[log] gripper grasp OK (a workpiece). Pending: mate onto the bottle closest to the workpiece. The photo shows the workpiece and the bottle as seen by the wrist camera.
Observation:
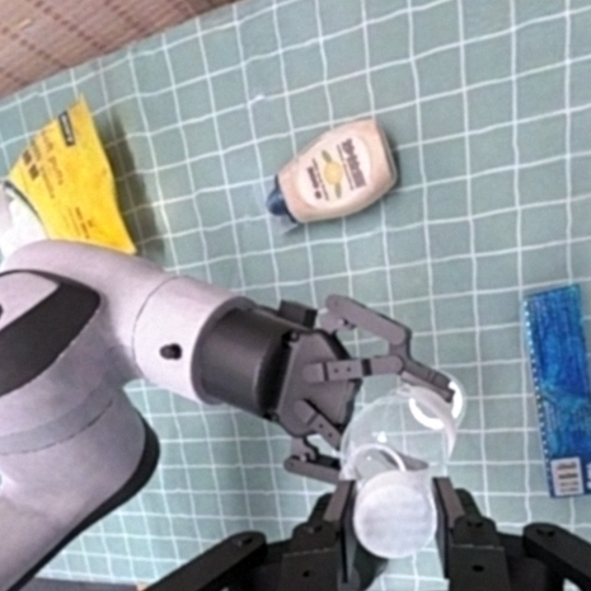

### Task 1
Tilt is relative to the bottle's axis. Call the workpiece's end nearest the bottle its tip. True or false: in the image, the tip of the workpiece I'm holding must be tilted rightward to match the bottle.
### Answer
True
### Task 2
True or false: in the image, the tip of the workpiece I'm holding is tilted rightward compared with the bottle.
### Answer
False
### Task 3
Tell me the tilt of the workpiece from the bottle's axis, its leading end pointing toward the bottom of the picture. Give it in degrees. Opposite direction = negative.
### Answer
-4.1
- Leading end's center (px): (394, 505)
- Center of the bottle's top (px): (366, 485)
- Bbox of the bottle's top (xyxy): [338, 457, 394, 512]
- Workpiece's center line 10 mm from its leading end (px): (395, 518)
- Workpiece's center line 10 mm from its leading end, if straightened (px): (387, 516)
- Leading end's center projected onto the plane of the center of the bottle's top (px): (405, 486)
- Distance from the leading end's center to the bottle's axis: 18.2 mm
